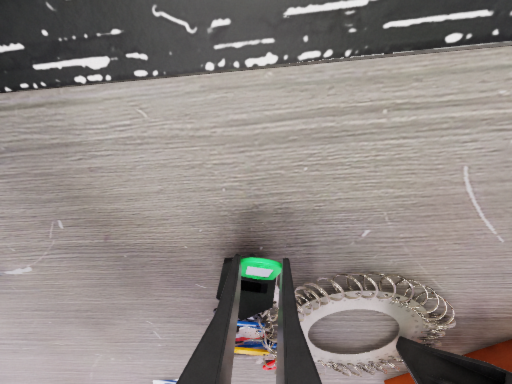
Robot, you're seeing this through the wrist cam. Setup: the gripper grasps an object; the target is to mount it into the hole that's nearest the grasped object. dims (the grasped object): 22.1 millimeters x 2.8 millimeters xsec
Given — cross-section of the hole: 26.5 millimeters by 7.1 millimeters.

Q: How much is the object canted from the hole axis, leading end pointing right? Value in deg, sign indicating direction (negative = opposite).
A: 3
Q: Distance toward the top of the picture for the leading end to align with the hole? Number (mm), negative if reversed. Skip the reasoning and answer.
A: -5
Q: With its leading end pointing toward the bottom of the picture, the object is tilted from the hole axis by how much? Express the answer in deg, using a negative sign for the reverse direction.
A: 7
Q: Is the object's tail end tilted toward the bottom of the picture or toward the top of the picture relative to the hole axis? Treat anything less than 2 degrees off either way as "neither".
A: Up
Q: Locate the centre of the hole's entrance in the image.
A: [247, 285]
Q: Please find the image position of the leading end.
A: [255, 276]
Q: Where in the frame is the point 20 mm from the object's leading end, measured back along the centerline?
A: [258, 271]
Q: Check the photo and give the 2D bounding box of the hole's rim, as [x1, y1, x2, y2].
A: [227, 276, 267, 293]
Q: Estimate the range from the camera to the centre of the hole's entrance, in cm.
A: 17.6 cm
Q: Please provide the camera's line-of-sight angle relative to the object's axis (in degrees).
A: 9
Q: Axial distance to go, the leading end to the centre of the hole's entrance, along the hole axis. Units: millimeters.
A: Unclear when looking along the axis: roughly 0 to 7 mm. A side view would settle it.
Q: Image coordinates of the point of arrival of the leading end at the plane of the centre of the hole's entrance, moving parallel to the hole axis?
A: [255, 277]
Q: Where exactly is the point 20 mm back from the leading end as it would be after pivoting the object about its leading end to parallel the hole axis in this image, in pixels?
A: [260, 275]
